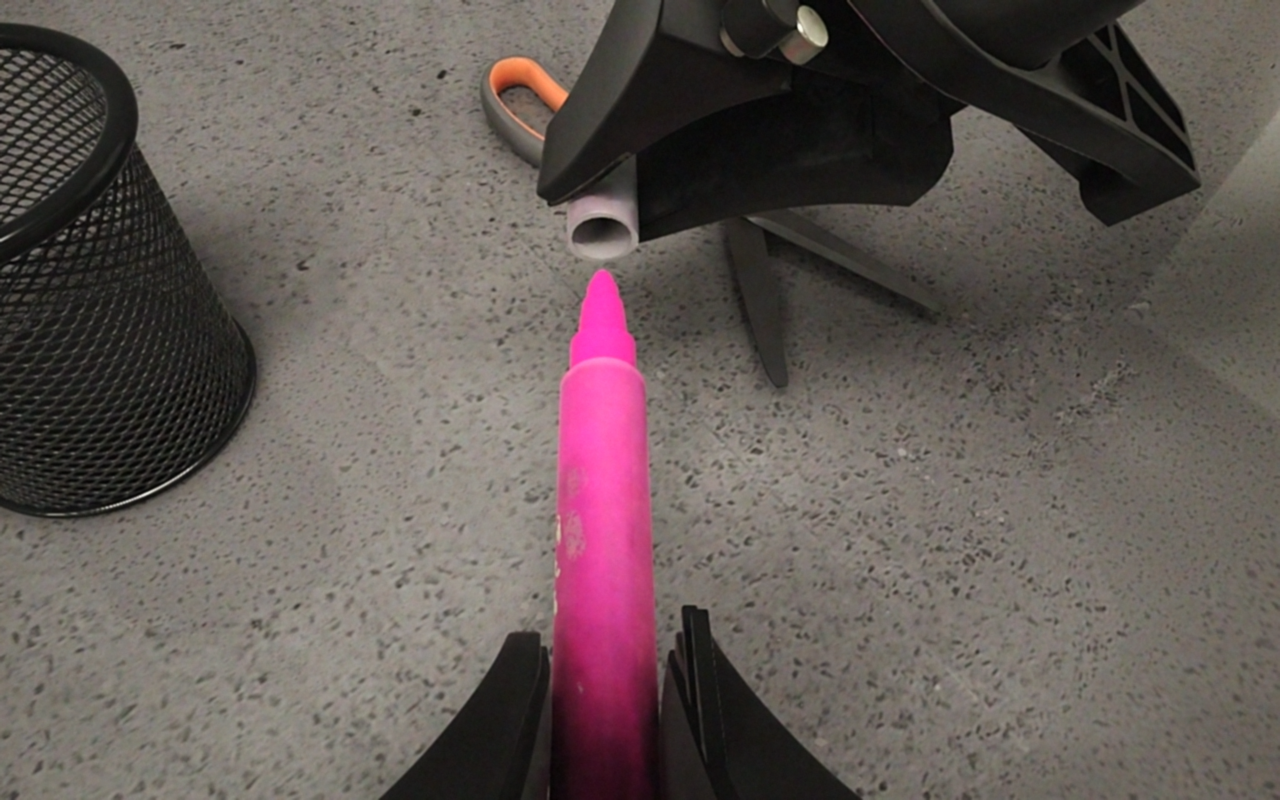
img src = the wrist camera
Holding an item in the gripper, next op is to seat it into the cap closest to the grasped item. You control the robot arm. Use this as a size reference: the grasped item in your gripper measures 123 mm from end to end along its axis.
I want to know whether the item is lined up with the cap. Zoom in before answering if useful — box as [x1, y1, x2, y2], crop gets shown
[460, 110, 820, 470]
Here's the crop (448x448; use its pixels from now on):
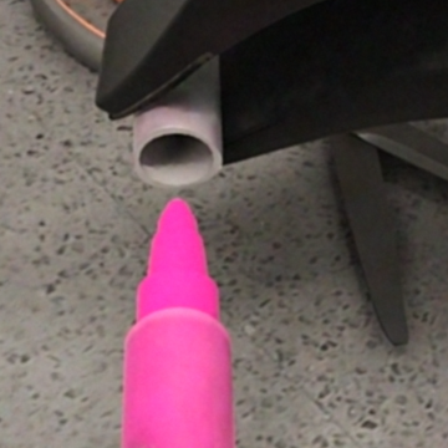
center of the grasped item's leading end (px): (177, 201)
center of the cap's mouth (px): (176, 159)
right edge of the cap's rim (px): (214, 159)
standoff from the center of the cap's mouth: 16.1 mm
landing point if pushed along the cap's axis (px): (176, 124)
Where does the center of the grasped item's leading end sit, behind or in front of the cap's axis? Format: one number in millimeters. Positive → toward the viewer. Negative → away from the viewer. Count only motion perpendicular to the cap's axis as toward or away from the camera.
8.1
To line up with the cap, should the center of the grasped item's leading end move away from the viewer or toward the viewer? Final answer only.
away
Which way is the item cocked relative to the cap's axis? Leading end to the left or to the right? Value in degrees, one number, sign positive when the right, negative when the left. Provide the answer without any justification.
0
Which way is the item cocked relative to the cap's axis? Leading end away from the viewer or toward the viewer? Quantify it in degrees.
0 degrees
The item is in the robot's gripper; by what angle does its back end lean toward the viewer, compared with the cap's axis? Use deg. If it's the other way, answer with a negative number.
0
